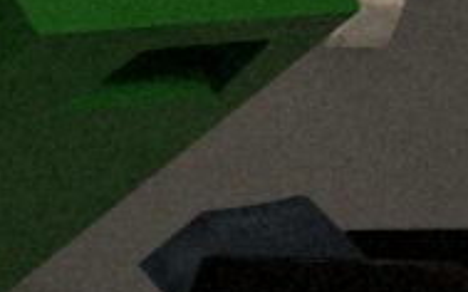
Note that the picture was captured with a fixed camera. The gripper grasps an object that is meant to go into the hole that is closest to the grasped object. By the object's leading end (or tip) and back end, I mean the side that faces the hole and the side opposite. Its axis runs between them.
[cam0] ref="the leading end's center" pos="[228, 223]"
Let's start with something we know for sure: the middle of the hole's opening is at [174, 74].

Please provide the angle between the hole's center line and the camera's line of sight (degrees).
74°
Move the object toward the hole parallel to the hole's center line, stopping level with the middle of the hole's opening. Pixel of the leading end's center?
[166, 113]
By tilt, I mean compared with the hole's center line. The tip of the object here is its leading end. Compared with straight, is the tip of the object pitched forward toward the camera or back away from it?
The tip is pitched back away from the camera.
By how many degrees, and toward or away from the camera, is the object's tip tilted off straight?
6 degrees, away from the camera.
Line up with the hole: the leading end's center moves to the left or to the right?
Right
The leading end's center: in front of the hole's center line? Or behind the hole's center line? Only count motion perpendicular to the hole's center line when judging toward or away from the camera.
Behind
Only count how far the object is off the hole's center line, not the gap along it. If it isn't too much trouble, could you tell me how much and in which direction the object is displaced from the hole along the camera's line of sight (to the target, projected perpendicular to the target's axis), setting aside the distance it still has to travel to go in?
12 mm away from the camera
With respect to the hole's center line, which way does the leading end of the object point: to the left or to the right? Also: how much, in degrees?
Left, 10°
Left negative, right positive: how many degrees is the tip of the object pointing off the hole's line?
-10°
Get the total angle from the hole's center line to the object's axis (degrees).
12°
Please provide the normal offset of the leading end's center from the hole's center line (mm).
13 mm
